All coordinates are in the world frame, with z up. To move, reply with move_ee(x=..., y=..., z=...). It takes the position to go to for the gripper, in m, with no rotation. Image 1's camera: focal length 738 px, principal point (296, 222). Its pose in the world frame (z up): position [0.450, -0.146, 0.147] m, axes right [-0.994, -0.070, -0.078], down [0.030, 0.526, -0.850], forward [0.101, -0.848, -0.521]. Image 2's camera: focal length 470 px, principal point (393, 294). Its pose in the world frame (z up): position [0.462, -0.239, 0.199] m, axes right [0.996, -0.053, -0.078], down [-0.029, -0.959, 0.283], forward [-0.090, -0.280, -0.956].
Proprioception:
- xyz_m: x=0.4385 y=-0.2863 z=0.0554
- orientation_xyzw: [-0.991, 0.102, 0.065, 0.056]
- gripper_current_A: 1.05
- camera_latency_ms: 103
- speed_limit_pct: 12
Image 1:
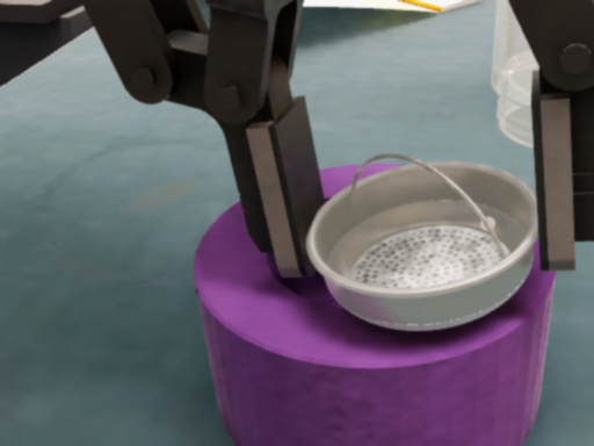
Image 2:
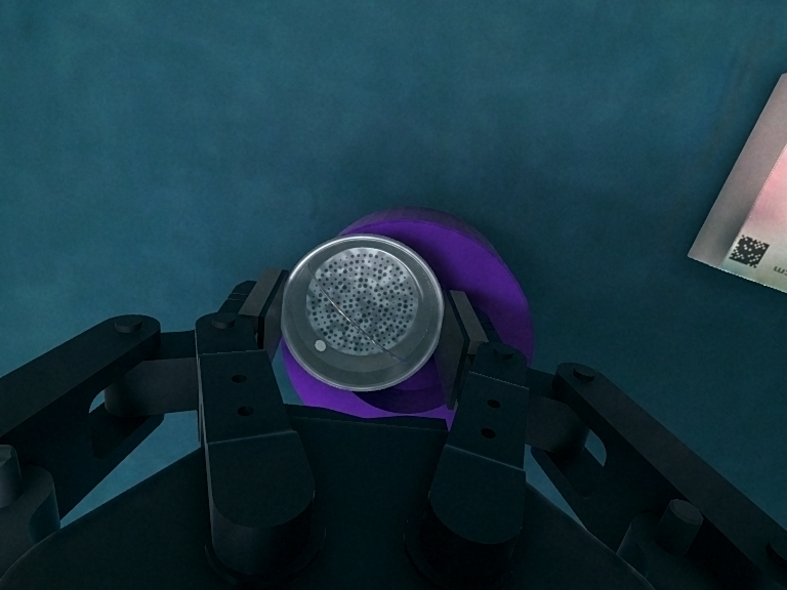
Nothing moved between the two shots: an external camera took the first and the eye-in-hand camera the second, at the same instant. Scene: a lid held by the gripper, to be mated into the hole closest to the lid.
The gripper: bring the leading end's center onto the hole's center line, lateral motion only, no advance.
move_ee(x=0.4519, y=-0.3039, z=0.0554)
